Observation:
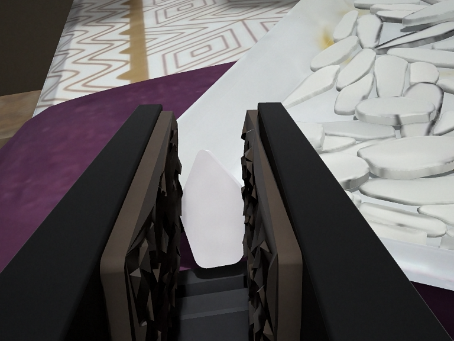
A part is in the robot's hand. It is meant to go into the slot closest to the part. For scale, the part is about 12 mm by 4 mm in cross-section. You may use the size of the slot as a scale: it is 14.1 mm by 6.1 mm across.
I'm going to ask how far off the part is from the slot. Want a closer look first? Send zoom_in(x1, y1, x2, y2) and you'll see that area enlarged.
zoom_in(120, 110, 330, 320)
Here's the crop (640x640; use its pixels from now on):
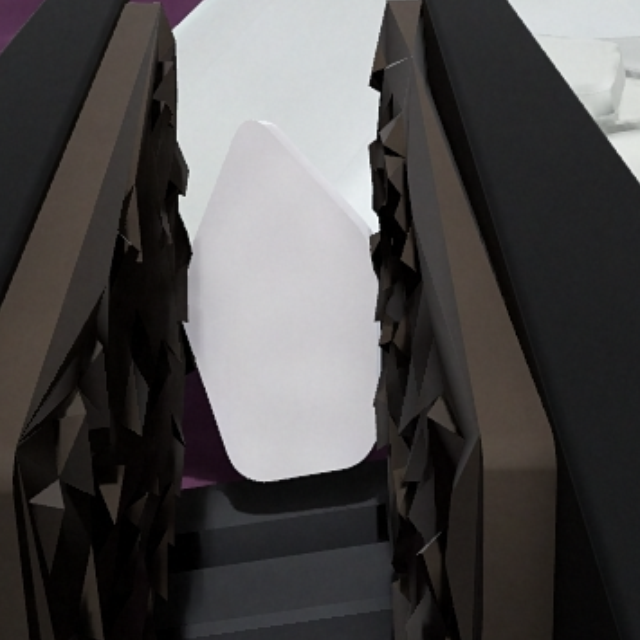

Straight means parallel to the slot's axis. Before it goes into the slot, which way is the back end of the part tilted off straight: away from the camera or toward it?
The back end is tilted 7° away from the camera.

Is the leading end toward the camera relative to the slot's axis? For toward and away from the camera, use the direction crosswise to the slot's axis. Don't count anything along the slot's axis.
no

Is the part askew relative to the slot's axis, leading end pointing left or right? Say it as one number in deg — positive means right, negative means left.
-1

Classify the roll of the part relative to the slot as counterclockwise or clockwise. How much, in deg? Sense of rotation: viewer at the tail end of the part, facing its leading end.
clockwise, 8°

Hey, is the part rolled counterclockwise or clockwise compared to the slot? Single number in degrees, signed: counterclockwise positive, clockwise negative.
-8

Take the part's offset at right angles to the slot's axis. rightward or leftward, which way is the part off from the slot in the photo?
rightward

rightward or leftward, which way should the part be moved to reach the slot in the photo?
leftward

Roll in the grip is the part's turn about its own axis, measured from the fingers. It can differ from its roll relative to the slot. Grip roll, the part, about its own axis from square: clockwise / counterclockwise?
clockwise

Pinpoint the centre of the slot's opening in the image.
(267, 539)

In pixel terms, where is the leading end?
(310, 469)

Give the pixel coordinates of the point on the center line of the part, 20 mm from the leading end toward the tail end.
(264, 141)

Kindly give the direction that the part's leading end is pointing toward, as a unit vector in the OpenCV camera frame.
[0.14, 0.99, 0.00]

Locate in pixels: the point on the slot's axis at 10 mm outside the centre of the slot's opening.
(239, 372)

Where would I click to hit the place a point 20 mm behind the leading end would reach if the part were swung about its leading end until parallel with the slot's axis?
(257, 143)

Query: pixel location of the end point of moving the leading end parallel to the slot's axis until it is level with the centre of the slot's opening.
(316, 509)
